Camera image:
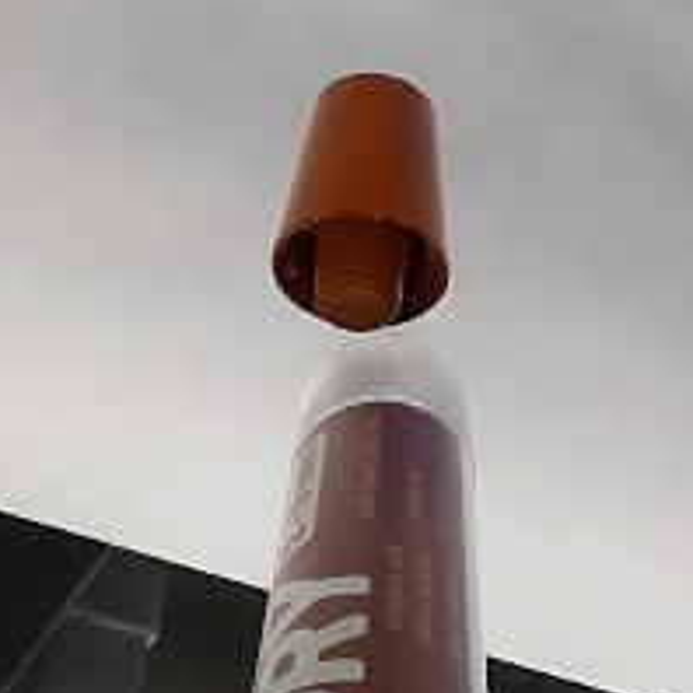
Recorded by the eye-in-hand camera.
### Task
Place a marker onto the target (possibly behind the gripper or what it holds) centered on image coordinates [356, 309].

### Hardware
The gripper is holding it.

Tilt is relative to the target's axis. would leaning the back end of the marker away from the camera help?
yes
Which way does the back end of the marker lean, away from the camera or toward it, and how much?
Toward the camera, 31 degrees.
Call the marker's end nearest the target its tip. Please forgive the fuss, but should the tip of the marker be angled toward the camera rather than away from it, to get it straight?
Yes
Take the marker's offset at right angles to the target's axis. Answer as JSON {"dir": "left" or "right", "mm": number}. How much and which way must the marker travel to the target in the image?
{"dir": "left", "mm": 3.9}
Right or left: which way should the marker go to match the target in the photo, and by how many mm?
Left, 3.9 mm
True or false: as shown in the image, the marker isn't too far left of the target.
True
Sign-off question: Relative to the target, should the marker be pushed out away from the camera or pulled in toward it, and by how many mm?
In toward the camera, 4.0 mm
